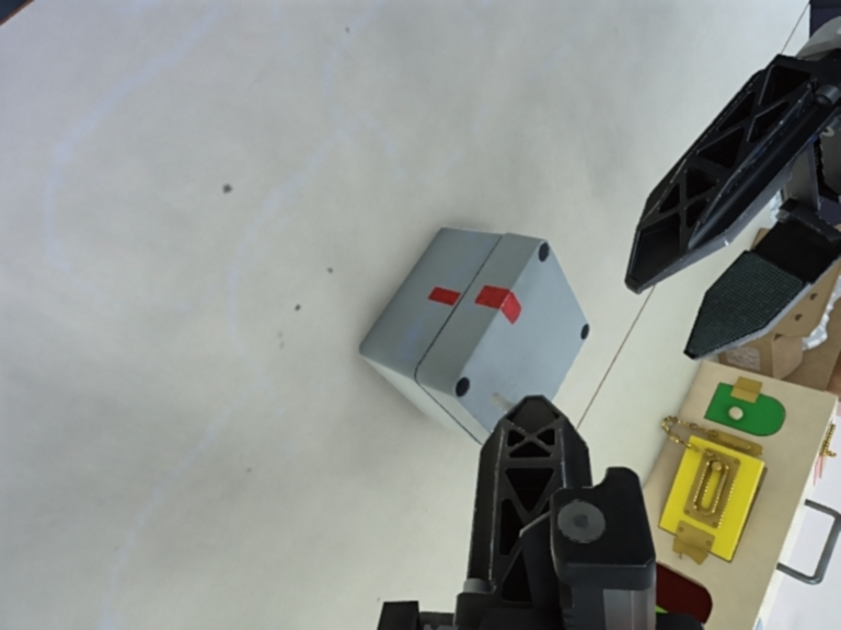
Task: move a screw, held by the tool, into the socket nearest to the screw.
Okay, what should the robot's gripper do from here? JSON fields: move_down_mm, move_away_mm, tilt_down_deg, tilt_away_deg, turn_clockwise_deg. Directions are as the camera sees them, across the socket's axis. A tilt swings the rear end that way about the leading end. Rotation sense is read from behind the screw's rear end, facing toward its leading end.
{"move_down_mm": 0.9, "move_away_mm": 9.6, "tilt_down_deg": -8, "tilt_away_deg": 8, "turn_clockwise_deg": 0}
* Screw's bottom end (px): [493, 397]
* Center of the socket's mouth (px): [463, 387]
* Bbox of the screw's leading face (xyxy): [488, 391, 498, 402]
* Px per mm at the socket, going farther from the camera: 1.5
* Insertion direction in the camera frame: [-0.70, -0.22, 0.68]
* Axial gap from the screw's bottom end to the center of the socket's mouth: 20.5 mm
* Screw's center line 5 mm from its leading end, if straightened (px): [505, 401]
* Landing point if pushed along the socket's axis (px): [449, 378]
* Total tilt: 12°
